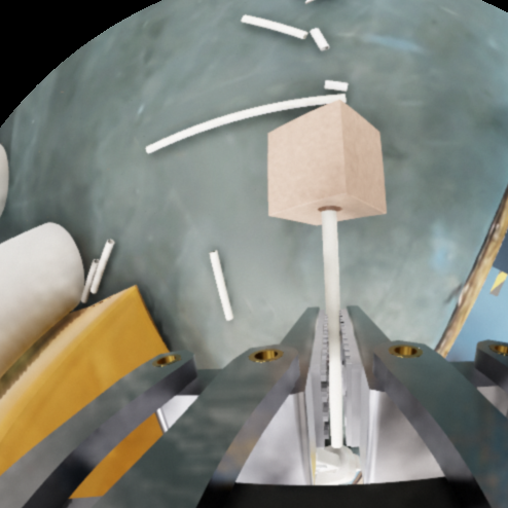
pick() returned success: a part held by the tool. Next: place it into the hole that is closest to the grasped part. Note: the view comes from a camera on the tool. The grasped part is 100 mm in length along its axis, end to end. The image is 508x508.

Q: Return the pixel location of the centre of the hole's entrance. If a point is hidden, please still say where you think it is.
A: (330, 209)

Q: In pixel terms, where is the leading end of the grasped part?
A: (328, 211)

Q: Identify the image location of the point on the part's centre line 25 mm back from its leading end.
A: (331, 278)

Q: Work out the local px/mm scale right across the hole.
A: 2.7

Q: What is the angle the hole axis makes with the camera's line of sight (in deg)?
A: 74

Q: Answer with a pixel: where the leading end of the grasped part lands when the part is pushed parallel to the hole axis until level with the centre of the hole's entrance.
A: (328, 204)

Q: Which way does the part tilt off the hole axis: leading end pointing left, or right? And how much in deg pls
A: 0°

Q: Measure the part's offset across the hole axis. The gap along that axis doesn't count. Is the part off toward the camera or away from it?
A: toward

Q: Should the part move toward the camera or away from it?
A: away

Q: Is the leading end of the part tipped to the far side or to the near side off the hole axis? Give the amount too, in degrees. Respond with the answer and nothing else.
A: 7° to the near side
